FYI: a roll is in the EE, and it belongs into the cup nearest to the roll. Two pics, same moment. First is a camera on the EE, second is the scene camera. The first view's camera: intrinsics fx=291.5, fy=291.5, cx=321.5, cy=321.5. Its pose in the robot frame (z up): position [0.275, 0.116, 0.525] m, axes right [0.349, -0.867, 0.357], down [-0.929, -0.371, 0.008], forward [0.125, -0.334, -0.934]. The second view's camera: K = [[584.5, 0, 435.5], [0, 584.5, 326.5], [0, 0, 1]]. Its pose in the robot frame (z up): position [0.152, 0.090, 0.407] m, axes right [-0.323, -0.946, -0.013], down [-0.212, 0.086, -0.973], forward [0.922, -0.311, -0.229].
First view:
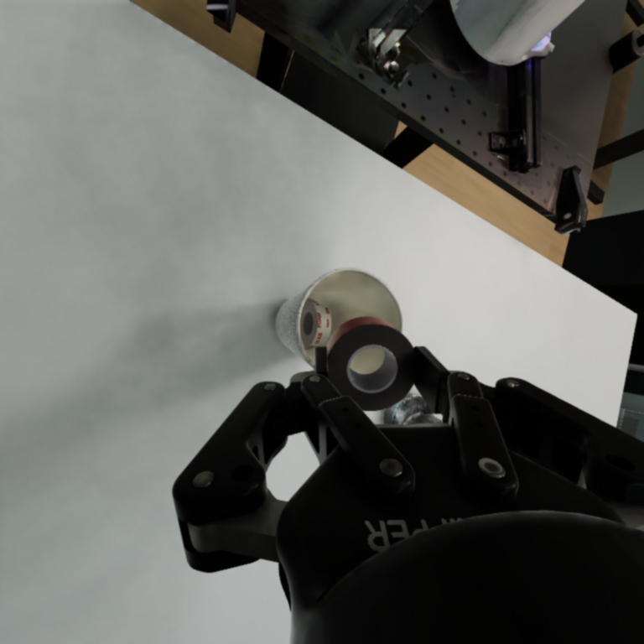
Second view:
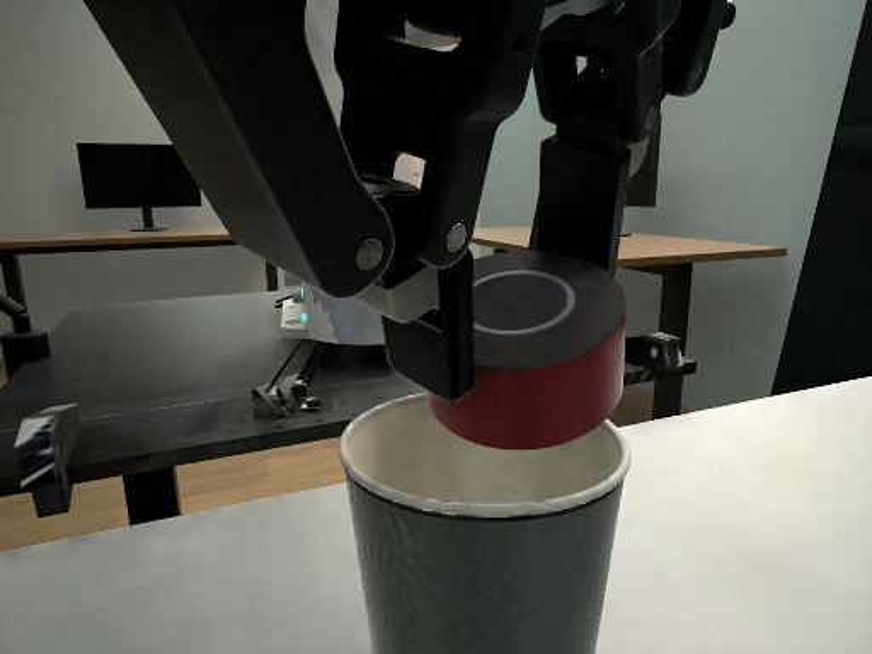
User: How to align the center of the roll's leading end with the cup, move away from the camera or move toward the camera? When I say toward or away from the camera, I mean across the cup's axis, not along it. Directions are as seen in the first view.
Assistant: away
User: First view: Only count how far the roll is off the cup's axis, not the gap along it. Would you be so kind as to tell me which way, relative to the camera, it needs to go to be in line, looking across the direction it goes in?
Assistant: Away from the camera
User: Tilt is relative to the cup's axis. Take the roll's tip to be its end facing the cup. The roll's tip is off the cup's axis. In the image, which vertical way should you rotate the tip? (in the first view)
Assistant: Down
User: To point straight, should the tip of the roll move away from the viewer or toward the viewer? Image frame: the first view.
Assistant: toward
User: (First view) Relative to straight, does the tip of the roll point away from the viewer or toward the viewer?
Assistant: away
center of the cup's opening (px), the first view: [353, 326]
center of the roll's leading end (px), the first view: [365, 356]
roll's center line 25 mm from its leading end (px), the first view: [372, 369]
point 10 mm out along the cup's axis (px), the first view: [360, 326]
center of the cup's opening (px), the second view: [482, 436]
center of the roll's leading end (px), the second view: [522, 378]
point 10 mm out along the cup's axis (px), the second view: [482, 406]
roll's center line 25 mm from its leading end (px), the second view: [516, 301]
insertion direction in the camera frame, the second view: [0.01, 0.97, 0.23]
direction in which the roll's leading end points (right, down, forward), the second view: [0.15, 0.81, 0.56]
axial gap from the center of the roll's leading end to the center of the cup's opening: 24.2 mm
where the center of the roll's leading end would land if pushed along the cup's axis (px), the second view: [520, 460]
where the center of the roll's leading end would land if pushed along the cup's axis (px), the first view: [349, 352]
